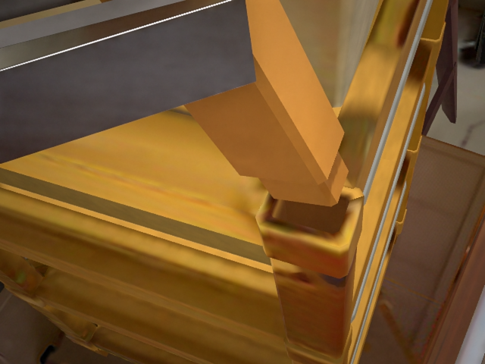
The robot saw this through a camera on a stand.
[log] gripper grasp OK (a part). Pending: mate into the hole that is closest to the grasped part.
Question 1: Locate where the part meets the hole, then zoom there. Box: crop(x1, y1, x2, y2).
crop(170, 10, 430, 270)
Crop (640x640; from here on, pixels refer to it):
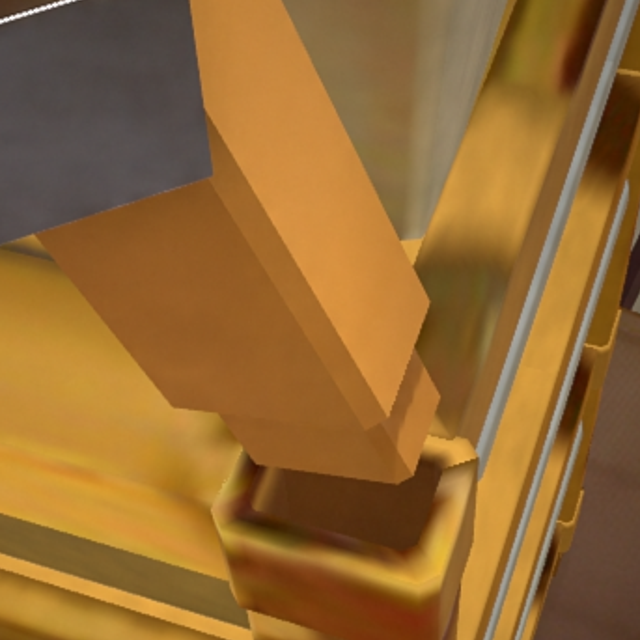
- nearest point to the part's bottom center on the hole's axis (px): (339, 426)

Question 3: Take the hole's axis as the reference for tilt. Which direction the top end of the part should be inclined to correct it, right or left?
It should be inclined to the right.

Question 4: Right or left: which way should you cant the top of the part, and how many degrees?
Right, 17 degrees

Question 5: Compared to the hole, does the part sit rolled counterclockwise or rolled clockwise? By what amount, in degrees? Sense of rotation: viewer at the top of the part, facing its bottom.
clockwise, 1°
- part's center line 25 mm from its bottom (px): (278, 325)
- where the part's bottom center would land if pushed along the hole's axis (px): (347, 483)

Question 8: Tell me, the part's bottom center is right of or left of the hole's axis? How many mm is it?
0 mm
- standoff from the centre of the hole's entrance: 16 mm

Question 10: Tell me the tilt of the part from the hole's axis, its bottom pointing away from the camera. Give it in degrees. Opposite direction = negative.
-2
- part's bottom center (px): (342, 425)
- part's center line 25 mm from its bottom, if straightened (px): (334, 321)
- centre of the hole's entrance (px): (344, 483)
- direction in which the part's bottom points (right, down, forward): [0.42, 0.52, 0.74]
